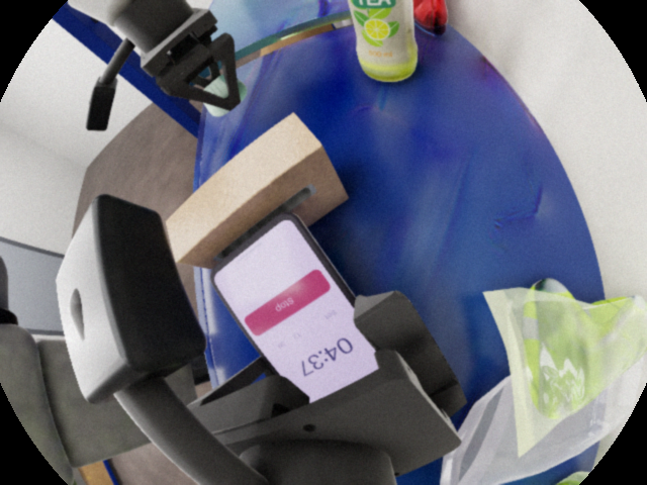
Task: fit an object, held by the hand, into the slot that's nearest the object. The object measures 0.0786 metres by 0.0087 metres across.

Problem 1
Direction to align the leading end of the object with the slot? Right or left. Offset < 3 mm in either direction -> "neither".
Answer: Right

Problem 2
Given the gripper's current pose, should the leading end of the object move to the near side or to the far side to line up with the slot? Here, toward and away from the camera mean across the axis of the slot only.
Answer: Far side

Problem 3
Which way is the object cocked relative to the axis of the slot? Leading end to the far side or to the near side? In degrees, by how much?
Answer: 14° to the near side

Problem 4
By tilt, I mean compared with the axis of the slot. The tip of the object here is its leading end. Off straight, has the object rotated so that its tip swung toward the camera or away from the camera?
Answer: Toward the camera

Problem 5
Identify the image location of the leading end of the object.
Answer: (245, 241)

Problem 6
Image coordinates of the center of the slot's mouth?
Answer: (261, 225)

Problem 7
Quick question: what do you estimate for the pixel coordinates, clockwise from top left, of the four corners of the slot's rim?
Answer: (215, 256), (306, 186), (313, 193), (225, 259)

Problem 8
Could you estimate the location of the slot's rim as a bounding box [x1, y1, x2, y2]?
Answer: [215, 186, 313, 259]

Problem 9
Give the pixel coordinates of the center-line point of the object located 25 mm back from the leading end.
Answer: (265, 273)

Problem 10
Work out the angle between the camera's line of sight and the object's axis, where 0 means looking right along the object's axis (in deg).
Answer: 75

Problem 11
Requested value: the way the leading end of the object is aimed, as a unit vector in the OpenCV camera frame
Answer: [-0.58, -0.81, 0.07]

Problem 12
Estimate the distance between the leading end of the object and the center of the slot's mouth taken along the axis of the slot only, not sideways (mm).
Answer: 7

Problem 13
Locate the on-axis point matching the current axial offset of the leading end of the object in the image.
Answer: (265, 233)

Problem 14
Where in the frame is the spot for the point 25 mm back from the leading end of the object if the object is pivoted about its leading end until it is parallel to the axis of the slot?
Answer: (260, 273)

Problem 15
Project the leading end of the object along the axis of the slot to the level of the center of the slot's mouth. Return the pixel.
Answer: (241, 233)
